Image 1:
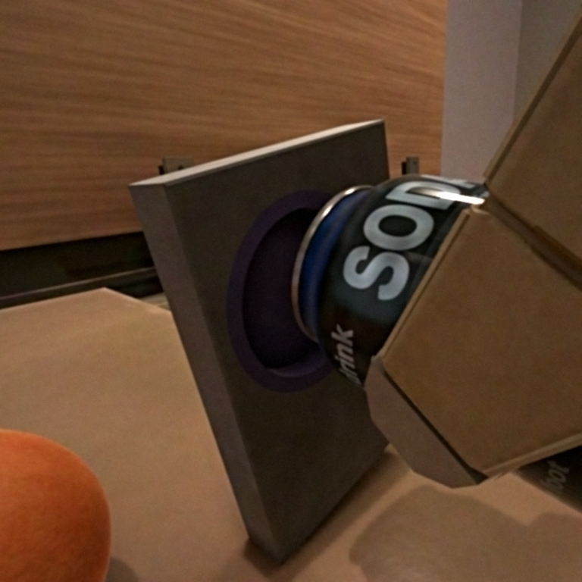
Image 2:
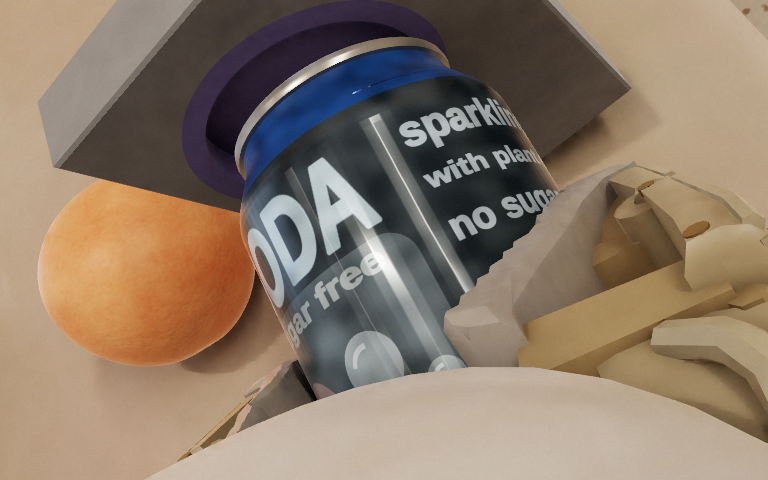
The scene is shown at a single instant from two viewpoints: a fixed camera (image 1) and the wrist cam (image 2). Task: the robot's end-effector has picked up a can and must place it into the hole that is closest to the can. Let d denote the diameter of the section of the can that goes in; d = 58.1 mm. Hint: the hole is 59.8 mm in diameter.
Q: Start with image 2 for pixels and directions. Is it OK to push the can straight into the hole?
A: Not yet. Swing the can's back end 9° to the near side, pivoting on its leading end. Shift the can 4.6 mm left and 11.1 mm to the far side. Then slide it straight in.
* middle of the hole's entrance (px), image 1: (309,293)
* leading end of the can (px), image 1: (348,267)
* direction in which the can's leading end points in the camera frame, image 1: [-0.69, -0.31, 0.66]
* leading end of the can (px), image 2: (343,116)
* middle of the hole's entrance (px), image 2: (321,115)
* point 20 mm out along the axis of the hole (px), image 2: (350,175)
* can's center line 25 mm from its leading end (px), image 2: (391,205)
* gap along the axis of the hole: 11.7 mm
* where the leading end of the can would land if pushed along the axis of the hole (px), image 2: (325,81)
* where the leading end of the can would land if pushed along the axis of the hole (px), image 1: (322,263)

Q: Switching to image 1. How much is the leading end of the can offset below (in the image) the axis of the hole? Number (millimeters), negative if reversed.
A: -11.3

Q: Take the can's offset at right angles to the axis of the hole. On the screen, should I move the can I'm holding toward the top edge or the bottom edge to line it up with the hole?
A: bottom
